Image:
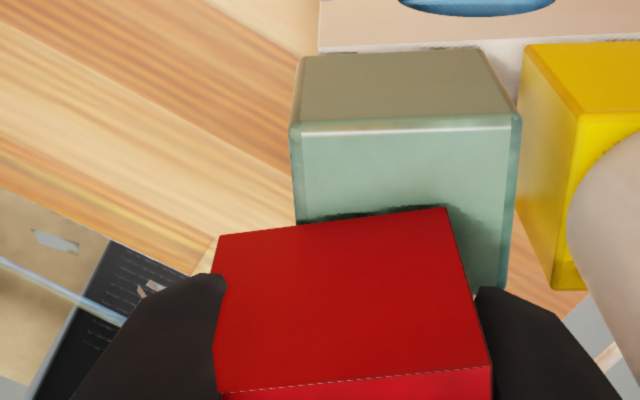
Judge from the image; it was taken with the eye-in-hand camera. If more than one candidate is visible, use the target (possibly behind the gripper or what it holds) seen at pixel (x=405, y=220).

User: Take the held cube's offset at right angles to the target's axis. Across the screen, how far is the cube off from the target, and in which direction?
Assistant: 9.5 mm to the left
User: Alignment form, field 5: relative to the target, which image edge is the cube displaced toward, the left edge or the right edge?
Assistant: Left edge
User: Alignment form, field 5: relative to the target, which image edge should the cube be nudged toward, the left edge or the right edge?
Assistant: Right edge
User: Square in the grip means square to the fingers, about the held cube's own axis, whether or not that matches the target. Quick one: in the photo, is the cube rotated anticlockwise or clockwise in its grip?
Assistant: It's rotated anticlockwise in its grip.
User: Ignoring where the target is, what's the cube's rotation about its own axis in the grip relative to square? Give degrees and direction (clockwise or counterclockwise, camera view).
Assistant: 11° counterclockwise
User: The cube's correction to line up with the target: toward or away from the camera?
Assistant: Toward
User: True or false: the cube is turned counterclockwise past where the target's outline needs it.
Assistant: True
